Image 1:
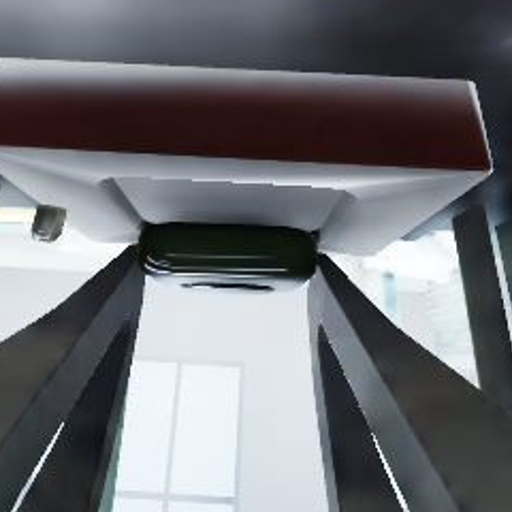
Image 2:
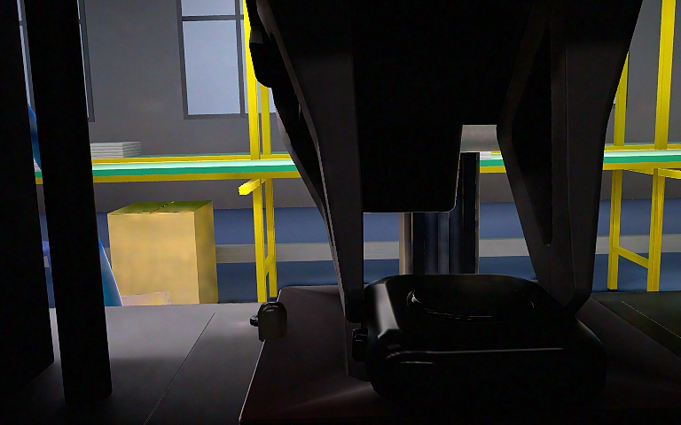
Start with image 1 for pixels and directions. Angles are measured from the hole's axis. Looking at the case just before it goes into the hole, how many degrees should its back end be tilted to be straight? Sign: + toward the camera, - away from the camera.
+1.7°

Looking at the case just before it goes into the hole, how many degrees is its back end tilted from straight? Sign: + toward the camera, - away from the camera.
-1.7°

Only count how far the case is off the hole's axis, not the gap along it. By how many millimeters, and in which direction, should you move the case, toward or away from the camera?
16.9 mm toward the camera

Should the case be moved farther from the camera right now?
No

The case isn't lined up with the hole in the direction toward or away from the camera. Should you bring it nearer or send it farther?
Nearer
